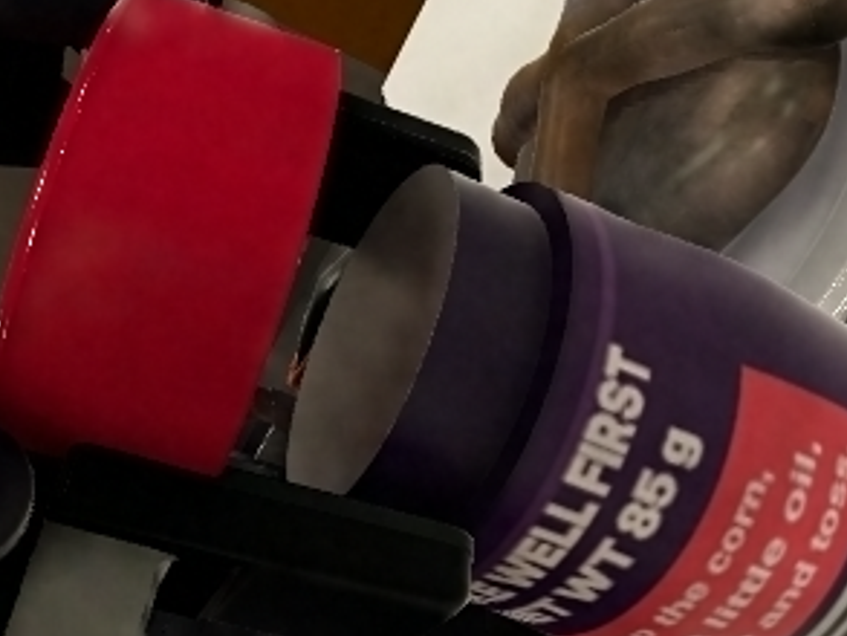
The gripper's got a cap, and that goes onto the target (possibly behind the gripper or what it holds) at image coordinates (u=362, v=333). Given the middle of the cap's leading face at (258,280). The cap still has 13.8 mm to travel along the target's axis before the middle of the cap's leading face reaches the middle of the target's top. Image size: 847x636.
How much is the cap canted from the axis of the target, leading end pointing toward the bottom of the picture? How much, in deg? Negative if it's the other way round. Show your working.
Leading end at (258,280)
20 mm back along its center line: (70,222)
If it were straight, that would be at (75,207)
The difference has a component of 15.9 px toward the bottom of the picture
At about 9.9 px/mm, that's 15.9 / 9.9 = 1.6 mm
Its tail end leans asin(1.6 / 20) = 5° that way, so its leading end points toward the top of the picture
So: -5
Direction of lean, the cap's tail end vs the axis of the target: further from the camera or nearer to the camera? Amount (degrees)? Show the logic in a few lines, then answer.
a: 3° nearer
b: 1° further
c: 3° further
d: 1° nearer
If it were straight, the cap would be seen about 81° from end-on
It's seen about 84° from end-on
Its tail end leans 84 - 81 = 3° further from the camera, so its leading end points nearer to the camera
So: c
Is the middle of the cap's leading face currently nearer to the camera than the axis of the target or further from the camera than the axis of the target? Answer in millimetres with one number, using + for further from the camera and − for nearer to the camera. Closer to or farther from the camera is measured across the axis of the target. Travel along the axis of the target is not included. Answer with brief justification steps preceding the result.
Leading end at (258,280), target at (362,333)
Gap along the axis ≈ 13.8 mm
Pushed straight on, it lands at (374,327)
Its miss has a component of 7.9 px nearer to the camera
Scale that way ≈ 2.54 px/mm
Offset = 7.9 / 2.54 = 3.1 mm
So: -3.1
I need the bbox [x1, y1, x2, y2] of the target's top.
[286, 163, 456, 517]
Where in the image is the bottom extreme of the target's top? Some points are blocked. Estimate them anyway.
(293,508)
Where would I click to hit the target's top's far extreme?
(323,316)
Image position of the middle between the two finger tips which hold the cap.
(464,379)
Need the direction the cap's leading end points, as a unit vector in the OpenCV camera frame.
[0.93, 0.30, 0.21]
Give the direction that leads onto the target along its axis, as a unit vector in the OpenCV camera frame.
[0.89, 0.37, 0.25]
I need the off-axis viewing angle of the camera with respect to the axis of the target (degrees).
74°
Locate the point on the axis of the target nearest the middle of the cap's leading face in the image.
(250,289)
